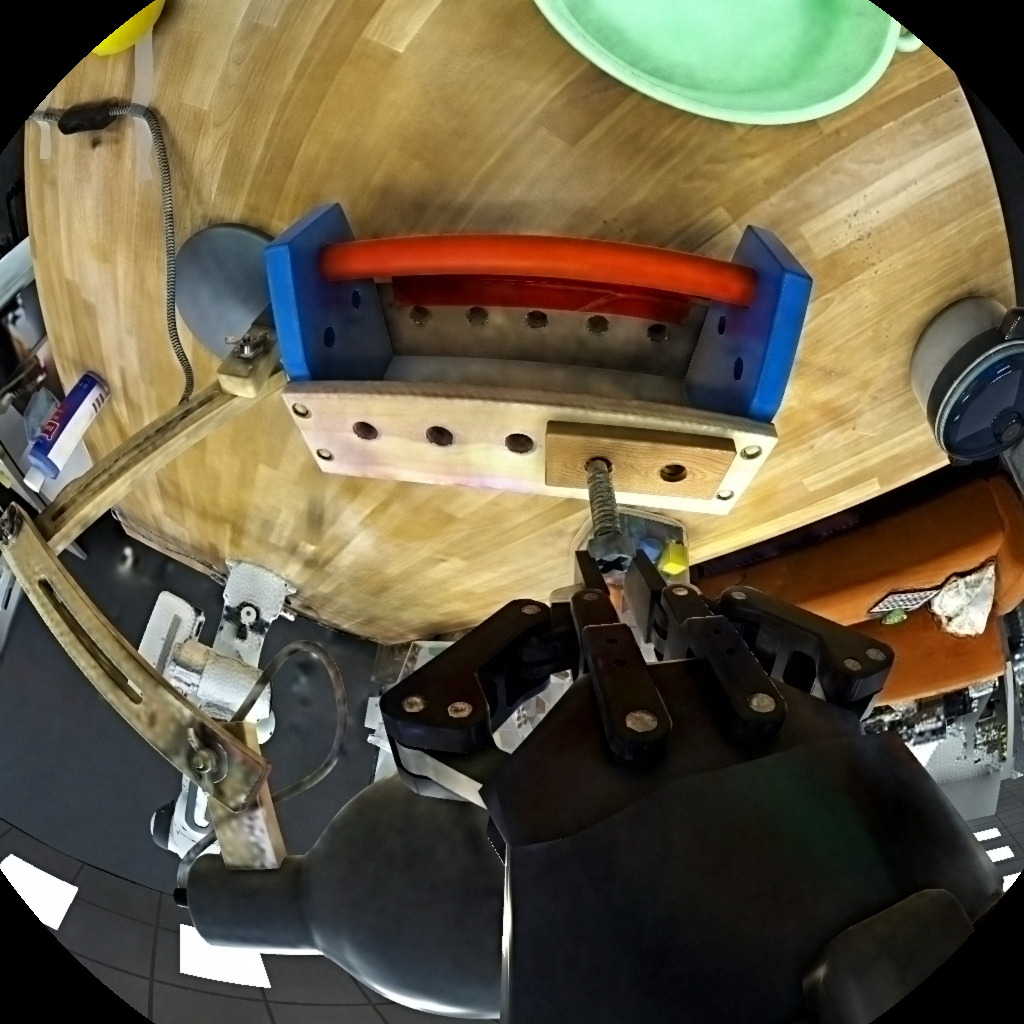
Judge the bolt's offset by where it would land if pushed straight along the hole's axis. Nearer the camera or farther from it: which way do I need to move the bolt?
Farther from it.

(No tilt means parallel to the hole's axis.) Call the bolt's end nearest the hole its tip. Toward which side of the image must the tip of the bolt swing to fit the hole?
Right

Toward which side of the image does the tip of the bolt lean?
Left

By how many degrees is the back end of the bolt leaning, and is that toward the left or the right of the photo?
8°, toward the right.

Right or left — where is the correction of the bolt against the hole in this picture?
Right

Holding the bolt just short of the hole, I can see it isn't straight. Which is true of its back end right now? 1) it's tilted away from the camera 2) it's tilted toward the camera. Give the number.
2

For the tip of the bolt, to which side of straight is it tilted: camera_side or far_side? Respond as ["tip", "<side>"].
["tip", "far_side"]

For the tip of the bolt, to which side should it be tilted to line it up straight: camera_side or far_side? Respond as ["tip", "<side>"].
["tip", "camera_side"]
